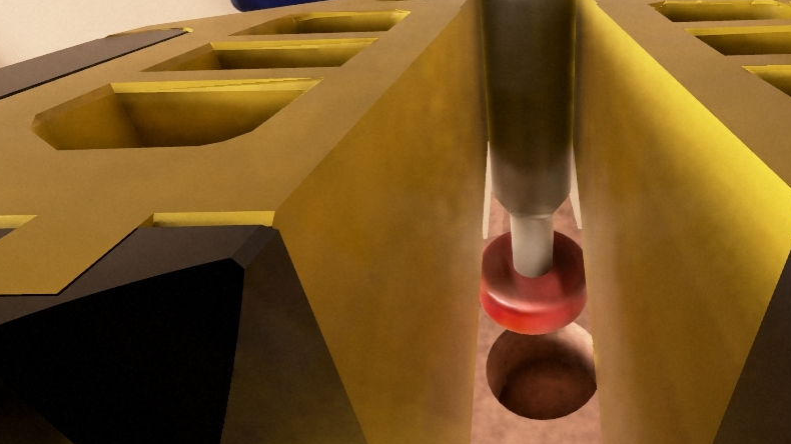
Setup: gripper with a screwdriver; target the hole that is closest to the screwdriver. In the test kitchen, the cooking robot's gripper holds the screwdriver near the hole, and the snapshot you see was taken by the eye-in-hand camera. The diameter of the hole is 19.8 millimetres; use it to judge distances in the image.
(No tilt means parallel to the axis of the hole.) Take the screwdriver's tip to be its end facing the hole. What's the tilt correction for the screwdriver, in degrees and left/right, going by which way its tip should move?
5° right
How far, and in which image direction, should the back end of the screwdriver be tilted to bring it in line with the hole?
5° to the left
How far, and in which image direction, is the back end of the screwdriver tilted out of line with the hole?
5° to the right
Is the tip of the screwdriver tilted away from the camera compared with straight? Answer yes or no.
no
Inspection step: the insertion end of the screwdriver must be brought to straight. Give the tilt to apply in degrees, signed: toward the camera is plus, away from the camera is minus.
-3°
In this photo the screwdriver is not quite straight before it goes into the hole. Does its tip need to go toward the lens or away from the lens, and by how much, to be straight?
Away from the lens, 3°
